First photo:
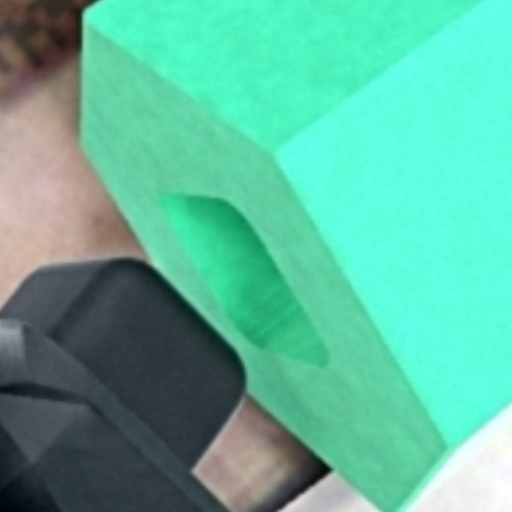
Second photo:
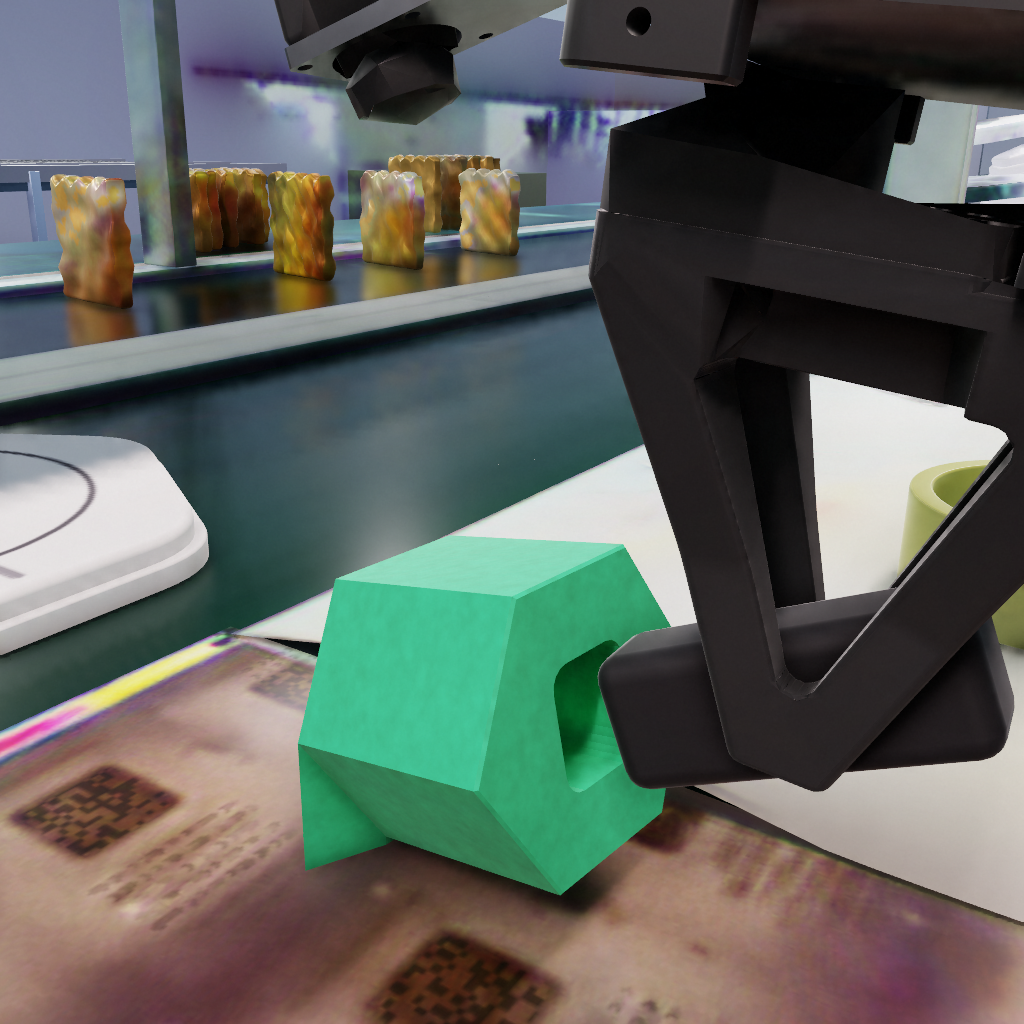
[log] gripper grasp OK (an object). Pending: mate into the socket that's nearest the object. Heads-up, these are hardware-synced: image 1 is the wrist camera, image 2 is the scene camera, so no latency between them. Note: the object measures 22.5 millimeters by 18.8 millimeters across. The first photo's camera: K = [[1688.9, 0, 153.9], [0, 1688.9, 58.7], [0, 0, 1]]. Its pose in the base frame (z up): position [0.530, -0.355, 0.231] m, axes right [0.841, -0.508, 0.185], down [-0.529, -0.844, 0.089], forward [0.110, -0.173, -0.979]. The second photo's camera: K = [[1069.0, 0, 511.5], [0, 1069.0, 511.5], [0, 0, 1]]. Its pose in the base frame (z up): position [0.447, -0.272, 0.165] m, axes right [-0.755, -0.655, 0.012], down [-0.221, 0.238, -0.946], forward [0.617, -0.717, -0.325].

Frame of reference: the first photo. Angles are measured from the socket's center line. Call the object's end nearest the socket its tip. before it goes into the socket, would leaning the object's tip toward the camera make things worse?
no
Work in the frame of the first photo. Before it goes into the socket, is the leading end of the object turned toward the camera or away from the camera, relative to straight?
away
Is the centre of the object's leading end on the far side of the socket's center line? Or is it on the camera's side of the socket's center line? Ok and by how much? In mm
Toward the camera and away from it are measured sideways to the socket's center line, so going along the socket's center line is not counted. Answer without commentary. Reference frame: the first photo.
5.0 mm to the camera's side
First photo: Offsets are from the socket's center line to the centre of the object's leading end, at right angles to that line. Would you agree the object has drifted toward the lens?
Yes
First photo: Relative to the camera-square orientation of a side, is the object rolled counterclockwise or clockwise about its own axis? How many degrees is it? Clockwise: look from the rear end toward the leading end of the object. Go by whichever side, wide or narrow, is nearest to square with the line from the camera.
21 deg clockwise
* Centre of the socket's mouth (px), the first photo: (240, 276)
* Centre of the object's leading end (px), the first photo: (152, 309)
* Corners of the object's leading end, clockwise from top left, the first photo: (46, 253), (145, 242), (268, 369), (159, 367)
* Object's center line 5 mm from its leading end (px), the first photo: (121, 349)
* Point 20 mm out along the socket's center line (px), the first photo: (79, 397)
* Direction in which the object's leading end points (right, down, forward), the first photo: [0.58, -0.69, 0.44]
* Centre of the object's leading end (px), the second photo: (627, 711)
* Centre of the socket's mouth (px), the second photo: (595, 714)
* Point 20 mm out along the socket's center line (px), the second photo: (693, 733)
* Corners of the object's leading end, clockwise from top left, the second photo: (587, 670), (629, 635), (663, 747), (625, 791)
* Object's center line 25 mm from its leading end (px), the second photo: (771, 691)
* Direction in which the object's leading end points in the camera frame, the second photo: [-0.82, 0.21, 0.53]
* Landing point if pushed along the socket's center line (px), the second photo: (578, 702)
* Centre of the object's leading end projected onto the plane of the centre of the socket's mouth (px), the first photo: (236, 246)
